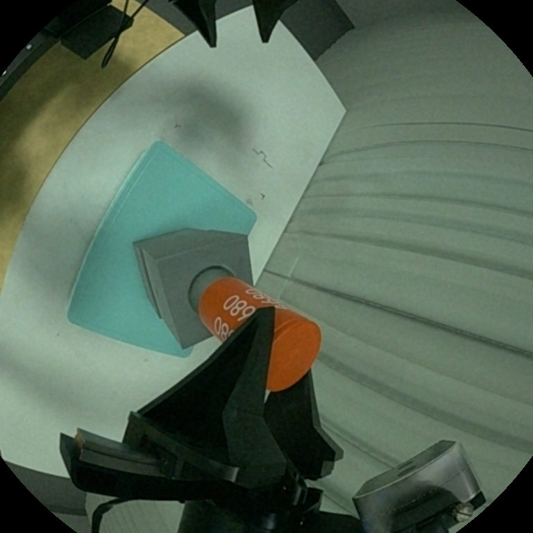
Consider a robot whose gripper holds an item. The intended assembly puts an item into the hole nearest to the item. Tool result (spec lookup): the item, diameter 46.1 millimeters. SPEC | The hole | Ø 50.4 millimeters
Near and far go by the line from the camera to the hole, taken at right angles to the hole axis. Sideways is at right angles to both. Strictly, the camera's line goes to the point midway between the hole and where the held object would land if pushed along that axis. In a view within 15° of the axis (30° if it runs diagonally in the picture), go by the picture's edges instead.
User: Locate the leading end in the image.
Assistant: (225, 304)
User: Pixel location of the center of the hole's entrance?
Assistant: (214, 292)
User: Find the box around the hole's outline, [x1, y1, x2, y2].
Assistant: [188, 265, 236, 317]
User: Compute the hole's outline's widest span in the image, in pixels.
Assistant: 54 px
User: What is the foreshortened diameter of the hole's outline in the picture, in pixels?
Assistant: 46 px
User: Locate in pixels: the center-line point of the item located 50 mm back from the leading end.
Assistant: (262, 334)
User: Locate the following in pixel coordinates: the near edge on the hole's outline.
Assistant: (193, 278)
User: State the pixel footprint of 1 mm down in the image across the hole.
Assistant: 1.1
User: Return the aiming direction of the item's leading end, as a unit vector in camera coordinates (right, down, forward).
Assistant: [-0.60, -0.25, 0.76]
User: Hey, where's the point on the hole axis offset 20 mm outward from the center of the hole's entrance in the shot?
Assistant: (224, 299)
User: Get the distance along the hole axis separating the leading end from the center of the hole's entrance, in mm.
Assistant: 32.3 mm
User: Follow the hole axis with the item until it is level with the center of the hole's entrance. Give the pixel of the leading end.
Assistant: (207, 292)
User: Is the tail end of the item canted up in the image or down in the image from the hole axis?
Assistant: Down
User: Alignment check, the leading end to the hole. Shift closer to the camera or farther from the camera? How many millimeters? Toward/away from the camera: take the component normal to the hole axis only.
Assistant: Farther, 5.7 mm
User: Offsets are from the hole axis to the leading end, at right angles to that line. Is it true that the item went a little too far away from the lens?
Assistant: No
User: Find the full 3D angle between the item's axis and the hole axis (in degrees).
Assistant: 4°
